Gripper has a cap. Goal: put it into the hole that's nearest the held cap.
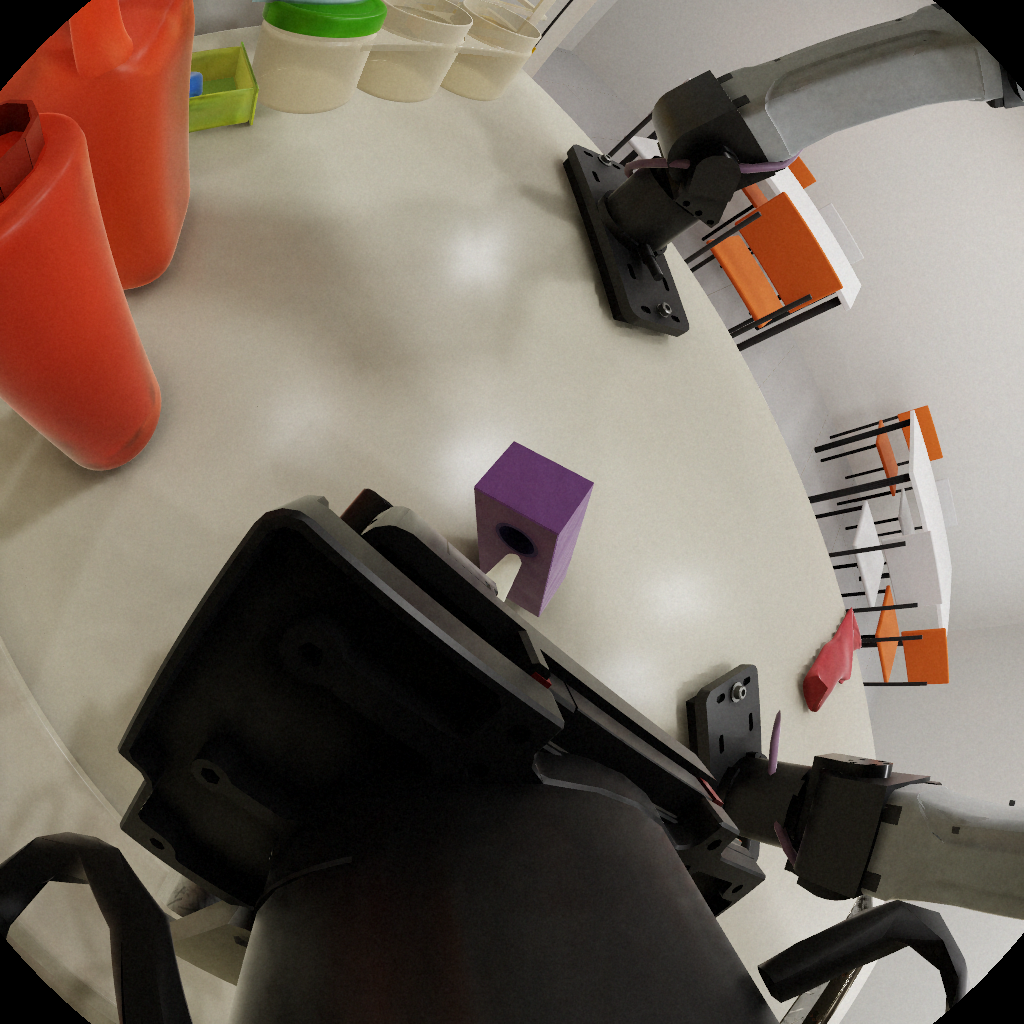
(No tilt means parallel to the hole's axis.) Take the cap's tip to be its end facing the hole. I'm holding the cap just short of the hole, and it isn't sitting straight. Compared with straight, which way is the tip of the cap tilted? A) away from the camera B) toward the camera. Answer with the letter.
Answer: A
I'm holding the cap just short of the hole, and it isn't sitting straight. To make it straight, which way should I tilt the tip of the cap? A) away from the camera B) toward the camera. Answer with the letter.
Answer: B
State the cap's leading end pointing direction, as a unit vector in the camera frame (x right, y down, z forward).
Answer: [0.45, -0.56, 0.69]
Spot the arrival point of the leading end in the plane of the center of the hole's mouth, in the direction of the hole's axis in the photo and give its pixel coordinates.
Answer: (522, 548)
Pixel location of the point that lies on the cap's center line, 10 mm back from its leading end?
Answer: (503, 574)
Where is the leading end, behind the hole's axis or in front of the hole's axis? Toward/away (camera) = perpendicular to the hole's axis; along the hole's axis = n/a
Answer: Behind
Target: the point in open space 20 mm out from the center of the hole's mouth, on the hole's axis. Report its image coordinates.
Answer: (485, 582)
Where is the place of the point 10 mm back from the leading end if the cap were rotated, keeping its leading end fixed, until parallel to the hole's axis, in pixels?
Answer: (500, 577)
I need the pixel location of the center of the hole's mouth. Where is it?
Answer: (516, 540)
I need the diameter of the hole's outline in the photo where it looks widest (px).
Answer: 41 px
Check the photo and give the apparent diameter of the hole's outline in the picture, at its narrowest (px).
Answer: 17 px
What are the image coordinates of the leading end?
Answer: (515, 557)
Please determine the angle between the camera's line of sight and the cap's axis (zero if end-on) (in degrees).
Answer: 51°
